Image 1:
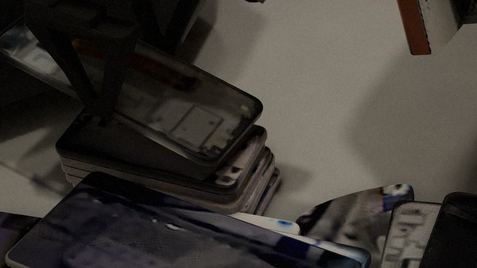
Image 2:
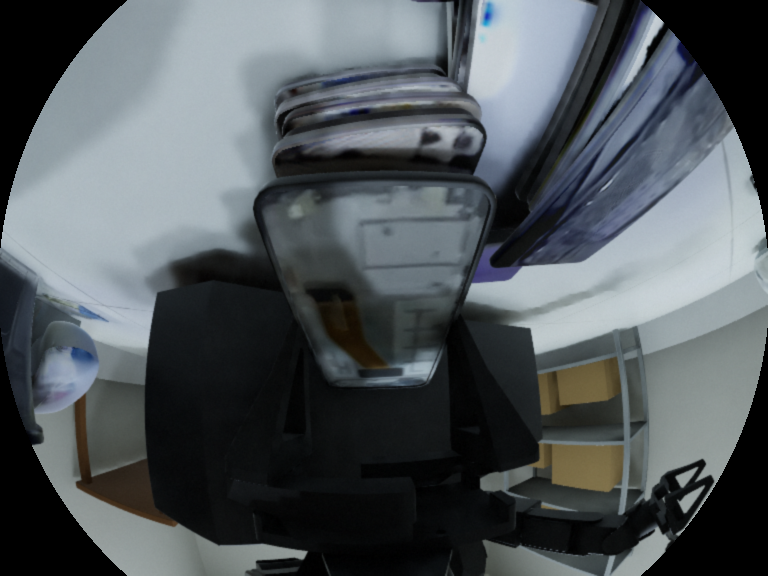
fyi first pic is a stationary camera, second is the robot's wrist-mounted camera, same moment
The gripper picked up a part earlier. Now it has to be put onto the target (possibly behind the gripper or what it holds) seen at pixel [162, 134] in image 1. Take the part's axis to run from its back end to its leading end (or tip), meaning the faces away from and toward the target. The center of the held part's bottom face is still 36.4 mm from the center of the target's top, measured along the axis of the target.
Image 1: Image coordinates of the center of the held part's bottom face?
[126, 80]
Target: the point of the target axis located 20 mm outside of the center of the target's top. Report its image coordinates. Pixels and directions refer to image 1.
[159, 107]
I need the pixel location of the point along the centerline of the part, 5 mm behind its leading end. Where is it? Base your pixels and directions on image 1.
[128, 74]
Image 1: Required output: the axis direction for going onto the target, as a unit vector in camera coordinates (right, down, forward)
[0.07, 0.84, 0.54]
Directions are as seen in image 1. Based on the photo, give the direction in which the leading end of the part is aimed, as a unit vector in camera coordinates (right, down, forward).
[-0.24, 0.74, 0.63]
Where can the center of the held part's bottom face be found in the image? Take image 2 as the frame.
[376, 325]
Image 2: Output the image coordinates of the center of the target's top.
[370, 241]
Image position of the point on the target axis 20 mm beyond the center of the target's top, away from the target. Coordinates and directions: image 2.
[372, 279]
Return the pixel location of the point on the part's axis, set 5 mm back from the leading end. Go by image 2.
[377, 334]
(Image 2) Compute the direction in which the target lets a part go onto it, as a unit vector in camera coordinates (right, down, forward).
[-0.05, -0.93, 0.37]
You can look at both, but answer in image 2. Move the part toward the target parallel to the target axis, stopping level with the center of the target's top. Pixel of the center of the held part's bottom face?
[374, 261]
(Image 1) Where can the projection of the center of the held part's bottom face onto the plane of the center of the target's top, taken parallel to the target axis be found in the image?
[132, 129]
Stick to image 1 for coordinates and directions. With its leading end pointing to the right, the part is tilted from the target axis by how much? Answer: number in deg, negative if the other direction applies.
-16
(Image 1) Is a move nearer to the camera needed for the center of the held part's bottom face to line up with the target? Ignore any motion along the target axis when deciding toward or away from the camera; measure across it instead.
yes
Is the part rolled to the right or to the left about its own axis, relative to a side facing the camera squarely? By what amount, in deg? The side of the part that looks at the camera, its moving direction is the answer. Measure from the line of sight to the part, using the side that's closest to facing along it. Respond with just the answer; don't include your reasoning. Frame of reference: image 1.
left, 22°
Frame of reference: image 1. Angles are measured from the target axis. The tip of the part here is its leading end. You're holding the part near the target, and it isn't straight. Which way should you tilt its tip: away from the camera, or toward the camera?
toward
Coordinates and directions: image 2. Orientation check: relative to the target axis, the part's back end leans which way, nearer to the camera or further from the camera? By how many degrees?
nearer, 19°
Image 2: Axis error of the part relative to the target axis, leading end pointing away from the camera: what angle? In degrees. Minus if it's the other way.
19
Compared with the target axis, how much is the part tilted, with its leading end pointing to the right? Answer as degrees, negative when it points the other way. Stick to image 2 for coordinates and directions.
1
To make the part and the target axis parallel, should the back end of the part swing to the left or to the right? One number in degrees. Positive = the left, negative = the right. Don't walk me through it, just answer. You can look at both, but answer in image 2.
-1
